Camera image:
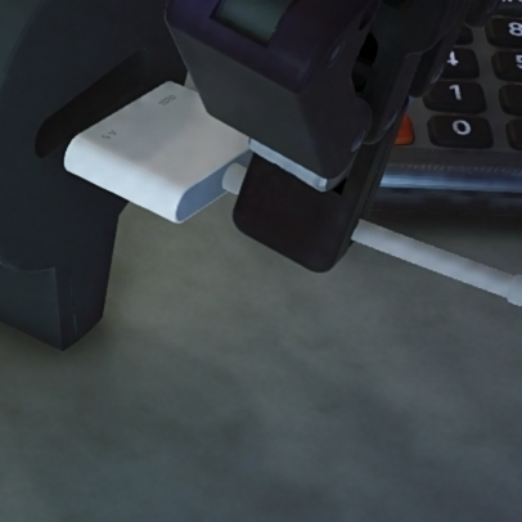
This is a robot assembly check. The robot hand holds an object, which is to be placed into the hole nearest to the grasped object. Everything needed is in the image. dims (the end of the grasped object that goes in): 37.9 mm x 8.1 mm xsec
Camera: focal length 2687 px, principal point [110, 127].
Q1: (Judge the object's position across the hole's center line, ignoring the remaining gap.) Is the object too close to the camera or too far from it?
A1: Too far
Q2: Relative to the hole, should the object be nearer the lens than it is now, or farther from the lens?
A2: Nearer
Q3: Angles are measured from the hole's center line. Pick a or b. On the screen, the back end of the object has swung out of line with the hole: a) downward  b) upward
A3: a
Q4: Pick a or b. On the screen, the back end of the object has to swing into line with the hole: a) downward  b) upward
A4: b
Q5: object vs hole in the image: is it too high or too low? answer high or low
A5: low
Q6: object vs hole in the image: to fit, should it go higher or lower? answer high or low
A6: high
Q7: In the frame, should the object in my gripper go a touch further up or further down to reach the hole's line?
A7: up
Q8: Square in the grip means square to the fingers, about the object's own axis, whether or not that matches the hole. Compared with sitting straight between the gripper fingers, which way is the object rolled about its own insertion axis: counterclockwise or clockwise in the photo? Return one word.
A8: clockwise
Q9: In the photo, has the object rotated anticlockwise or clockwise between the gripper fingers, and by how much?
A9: It has rotated 8° clockwise between the fingers.
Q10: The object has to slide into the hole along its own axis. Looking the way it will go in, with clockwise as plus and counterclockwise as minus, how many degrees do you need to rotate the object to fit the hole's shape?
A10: -7°
